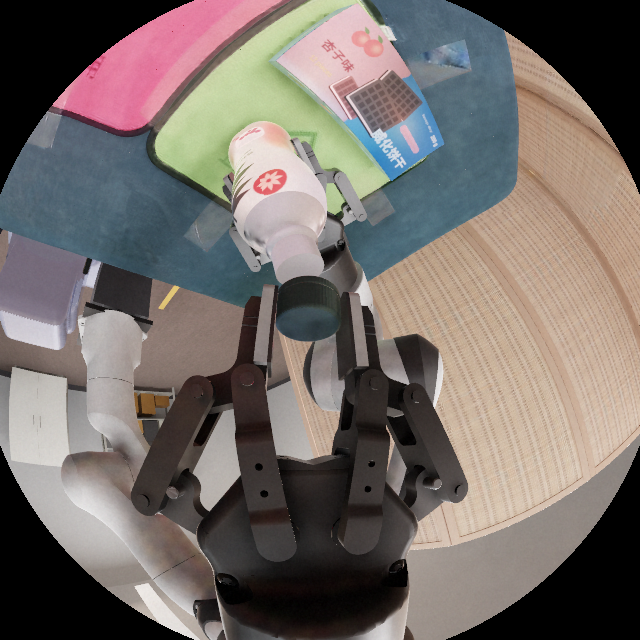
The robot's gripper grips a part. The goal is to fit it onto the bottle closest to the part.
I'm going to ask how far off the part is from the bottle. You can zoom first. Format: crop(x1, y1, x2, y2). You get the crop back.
crop(250, 230, 370, 350)
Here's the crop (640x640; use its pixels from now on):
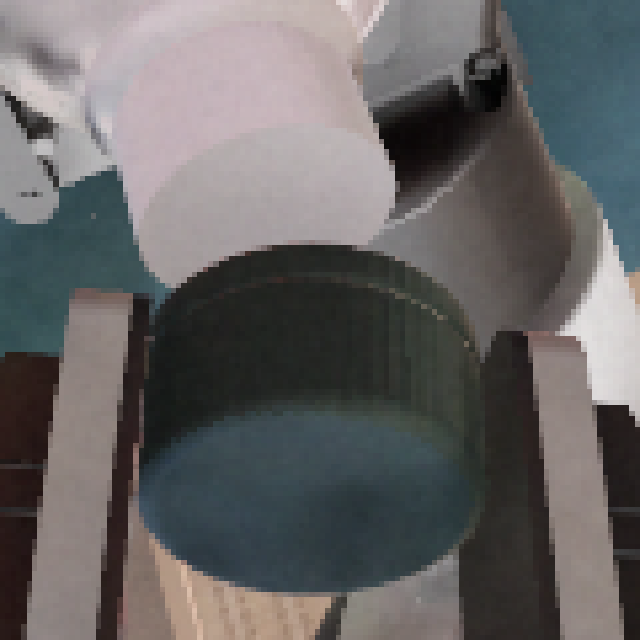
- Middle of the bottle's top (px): (269, 219)
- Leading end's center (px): (310, 359)
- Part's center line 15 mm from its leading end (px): (311, 490)
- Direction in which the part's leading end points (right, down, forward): [-0.04, -0.82, 0.57]
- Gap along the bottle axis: 17.1 mm
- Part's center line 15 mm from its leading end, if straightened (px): (355, 497)
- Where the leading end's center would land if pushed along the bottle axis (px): (265, 222)
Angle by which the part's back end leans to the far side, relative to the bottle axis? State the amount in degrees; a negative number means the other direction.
-11
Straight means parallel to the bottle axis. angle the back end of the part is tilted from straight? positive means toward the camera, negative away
+11°
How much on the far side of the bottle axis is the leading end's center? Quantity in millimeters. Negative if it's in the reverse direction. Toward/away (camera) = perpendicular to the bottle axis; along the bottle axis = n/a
0.3
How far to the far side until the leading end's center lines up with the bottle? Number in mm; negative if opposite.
-0.3
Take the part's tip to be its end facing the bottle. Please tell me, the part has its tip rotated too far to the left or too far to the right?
Too far to the right.
